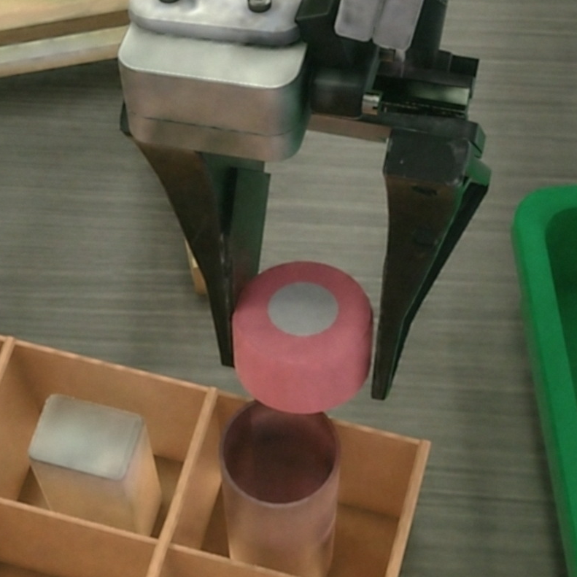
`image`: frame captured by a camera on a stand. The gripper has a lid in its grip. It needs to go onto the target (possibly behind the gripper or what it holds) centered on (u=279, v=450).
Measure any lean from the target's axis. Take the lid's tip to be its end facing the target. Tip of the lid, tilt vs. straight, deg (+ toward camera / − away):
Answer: 13°
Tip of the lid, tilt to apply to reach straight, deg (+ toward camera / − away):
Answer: -13°
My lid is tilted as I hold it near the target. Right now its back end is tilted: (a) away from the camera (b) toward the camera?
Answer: a
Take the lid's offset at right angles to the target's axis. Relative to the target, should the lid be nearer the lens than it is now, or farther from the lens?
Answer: Nearer
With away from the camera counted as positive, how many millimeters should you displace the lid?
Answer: -20 mm
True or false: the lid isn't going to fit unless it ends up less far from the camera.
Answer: True
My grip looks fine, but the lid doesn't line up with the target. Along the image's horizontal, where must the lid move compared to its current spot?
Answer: To the left of it.
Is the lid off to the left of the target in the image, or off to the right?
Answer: It's off to the right.
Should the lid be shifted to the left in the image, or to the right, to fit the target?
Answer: It should be shifted to the left.
